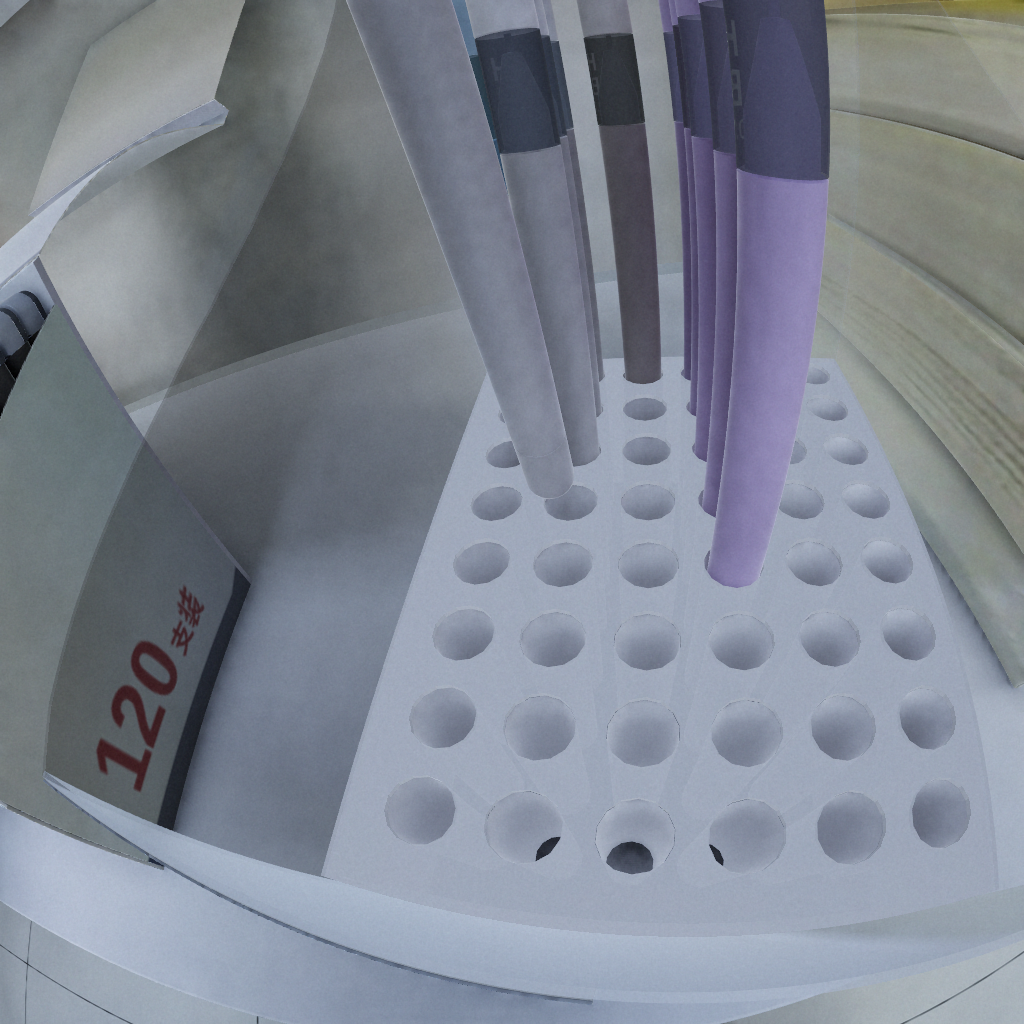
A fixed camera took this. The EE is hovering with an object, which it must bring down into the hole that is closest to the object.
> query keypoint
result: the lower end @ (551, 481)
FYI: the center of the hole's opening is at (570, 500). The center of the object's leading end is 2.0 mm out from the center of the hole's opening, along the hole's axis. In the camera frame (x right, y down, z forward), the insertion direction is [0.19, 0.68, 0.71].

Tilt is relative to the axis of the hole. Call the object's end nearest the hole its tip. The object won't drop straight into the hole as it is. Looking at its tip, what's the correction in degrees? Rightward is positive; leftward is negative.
-2.8°
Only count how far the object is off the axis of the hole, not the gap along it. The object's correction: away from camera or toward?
Toward the camera.
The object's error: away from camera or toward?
Away from the camera.
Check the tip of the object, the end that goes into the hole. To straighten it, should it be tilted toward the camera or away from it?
Toward the camera
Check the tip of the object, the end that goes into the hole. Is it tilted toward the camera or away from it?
Away from it
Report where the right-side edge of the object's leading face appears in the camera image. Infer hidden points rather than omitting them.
(575, 477)
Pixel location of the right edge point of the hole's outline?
(597, 495)
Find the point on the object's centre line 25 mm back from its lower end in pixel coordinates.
(523, 384)
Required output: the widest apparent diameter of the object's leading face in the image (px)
47
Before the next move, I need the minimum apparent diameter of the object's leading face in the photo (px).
39
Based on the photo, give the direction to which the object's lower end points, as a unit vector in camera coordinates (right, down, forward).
[0.22, 0.51, 0.83]
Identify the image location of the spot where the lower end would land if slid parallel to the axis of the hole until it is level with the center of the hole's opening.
(553, 489)
